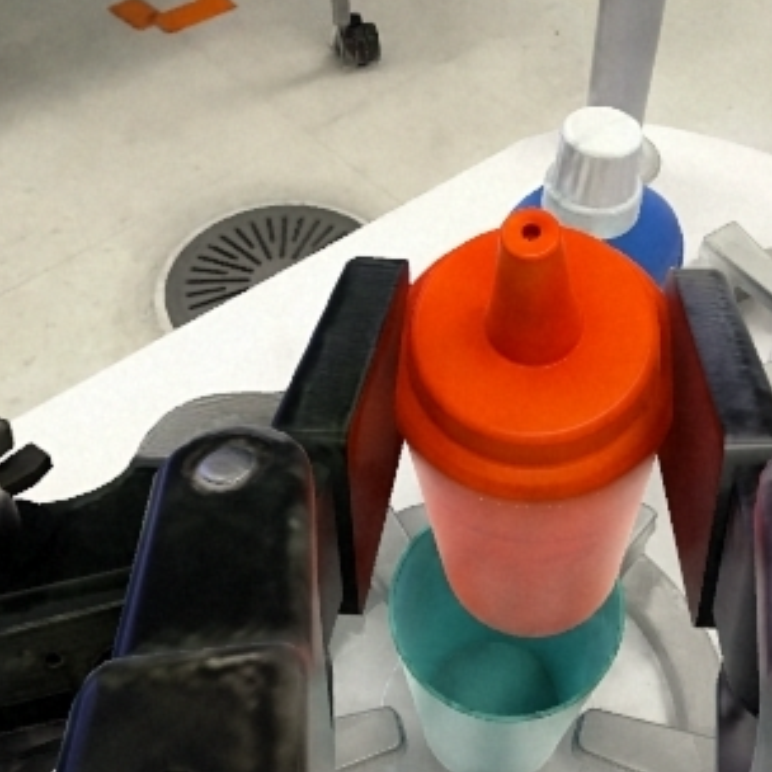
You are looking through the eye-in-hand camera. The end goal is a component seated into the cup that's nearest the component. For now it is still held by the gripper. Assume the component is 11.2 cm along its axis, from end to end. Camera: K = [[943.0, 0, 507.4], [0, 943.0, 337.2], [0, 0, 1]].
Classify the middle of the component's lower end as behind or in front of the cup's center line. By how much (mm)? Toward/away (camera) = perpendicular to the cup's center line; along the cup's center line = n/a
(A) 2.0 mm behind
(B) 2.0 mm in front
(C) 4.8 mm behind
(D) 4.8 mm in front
C

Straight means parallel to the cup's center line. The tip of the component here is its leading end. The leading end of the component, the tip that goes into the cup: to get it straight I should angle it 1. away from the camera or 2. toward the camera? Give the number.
2

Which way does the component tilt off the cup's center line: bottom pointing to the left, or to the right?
right
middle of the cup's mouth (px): (507, 600)
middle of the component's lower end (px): (531, 546)
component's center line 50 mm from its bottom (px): (532, 458)
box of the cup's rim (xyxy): [394, 502, 619, 715]
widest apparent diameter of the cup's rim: 226 px
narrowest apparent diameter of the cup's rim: 212 px
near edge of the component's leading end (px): (519, 637)
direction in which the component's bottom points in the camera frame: [0.02, 0.46, 0.89]
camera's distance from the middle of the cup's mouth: 20.1 cm
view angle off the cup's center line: 25 deg
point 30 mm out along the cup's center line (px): (516, 529)
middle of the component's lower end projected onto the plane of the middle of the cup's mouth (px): (526, 581)
